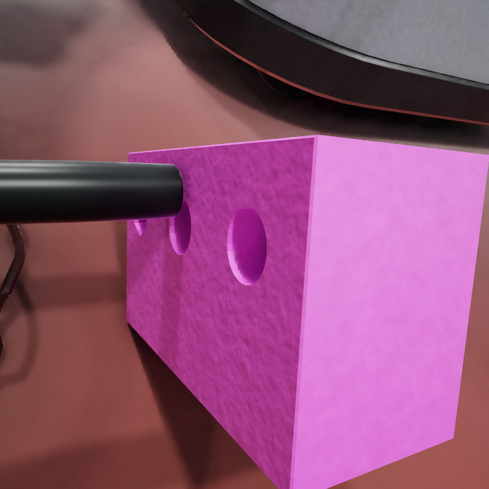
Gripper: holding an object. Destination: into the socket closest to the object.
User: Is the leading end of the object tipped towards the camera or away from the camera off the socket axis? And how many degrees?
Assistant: Towards, 3°
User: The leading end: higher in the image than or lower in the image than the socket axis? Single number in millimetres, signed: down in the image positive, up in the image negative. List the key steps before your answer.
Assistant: Leading end at (175, 190), socket at (179, 225)
Gap along the axis ≈ 0.7 mm
Pushed straight in, it lands at (176, 191)
Its miss has a component of 34.5 px up in the image
Scale that way ≈ 2.72 px/mm
Offset = 34.5 / 2.72 = 12.7 mm
Answer: -12.7
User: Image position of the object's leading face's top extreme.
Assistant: (174, 164)
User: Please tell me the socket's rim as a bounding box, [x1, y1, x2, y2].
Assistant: [168, 195, 191, 255]
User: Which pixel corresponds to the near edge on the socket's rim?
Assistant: (191, 226)
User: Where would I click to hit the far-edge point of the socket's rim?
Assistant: (168, 224)
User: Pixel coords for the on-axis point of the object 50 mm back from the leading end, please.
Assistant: (24, 192)
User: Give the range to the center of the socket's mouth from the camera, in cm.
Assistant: 16.4 cm
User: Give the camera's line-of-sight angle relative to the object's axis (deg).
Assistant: 71°
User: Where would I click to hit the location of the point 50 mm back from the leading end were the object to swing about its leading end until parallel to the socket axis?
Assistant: (24, 186)
